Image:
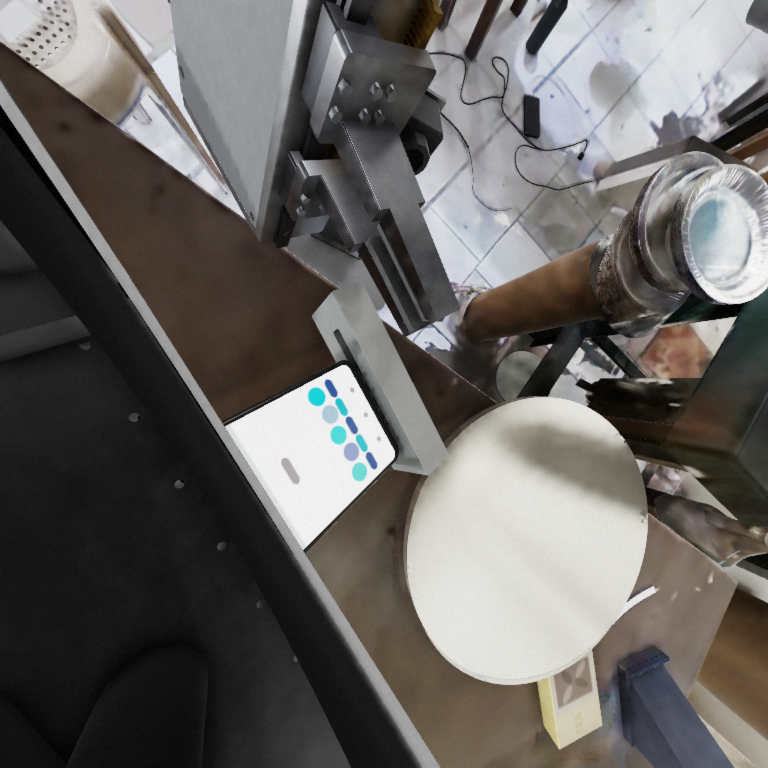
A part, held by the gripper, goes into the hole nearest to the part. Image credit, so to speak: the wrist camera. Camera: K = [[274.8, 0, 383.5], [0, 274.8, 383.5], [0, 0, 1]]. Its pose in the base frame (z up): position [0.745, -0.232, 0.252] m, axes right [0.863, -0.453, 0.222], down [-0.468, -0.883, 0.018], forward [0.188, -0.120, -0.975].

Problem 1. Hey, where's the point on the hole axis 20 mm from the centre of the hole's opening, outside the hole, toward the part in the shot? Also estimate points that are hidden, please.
(339, 393)
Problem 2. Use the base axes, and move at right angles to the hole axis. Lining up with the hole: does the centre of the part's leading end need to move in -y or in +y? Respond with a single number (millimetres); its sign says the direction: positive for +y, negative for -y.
+19.7
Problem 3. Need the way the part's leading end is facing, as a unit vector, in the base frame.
[0.86, 0.02, -0.51]
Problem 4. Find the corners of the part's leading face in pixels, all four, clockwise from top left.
(347, 364), (353, 361), (401, 448), (393, 449)
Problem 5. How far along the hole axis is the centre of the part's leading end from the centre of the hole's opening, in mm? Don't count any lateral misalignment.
3.6 mm
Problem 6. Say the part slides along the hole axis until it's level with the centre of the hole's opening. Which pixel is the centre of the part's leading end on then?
(378, 404)
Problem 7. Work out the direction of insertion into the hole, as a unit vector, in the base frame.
[0.93, 0.00, -0.38]
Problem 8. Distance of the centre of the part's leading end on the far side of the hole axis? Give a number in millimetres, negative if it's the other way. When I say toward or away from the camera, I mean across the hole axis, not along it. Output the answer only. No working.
-1.9
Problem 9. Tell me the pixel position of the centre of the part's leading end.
(374, 406)
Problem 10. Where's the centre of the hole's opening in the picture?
(361, 380)
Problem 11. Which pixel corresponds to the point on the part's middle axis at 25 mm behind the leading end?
(348, 425)
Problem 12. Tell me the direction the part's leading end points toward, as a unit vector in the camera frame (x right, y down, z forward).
[0.62, -0.43, 0.66]
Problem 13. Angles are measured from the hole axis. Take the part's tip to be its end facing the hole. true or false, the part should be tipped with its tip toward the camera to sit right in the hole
true
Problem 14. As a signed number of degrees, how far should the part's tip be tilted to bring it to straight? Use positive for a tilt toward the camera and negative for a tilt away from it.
+8°
